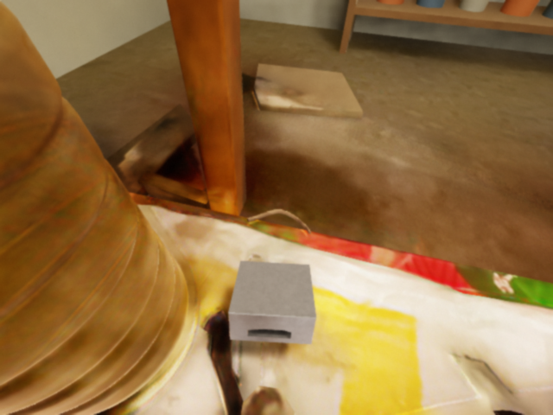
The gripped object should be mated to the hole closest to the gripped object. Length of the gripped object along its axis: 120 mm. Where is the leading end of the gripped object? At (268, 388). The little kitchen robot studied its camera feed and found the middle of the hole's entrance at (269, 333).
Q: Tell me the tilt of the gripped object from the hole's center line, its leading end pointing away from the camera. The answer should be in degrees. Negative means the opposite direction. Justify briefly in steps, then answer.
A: If it were straight, the gripped object would be seen about 64° from end-on
It's seen about 41° from end-on
Its back end leans 64 - 41 = 23° toward the camera, so its leading end points away from the camera
Answer: 23
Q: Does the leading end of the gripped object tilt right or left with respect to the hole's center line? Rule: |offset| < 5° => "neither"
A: neither
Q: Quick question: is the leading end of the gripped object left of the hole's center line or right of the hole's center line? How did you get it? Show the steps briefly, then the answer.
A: Leading end at (268, 388), hole at (269, 333)
Gap along the axis ≈ 22.5 mm
Pushed straight in, it lands at (271, 332)
Its miss has a component of 1.9 px right
Scale that way ≈ 2.28 px/mm
Offset = 1.9 / 2.28 = 0.8 mm
Answer: Right
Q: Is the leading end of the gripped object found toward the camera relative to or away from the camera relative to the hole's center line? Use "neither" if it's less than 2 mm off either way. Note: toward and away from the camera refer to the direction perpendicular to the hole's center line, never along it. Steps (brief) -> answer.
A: Leading end at (268, 388), hole at (269, 333)
Gap along the axis ≈ 22.5 mm
Pushed straight in, it lands at (271, 332)
Its miss has a component of 1.3 px toward the camera
Scale that way ≈ 1.49 px/mm
Offset = 1.3 / 1.49 = 0.9 mm
Answer: neither
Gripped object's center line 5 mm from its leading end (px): (268, 400)
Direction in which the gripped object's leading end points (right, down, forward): [0.00, -0.10, 1.00]
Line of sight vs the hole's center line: 54°
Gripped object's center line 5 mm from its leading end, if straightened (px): (267, 404)
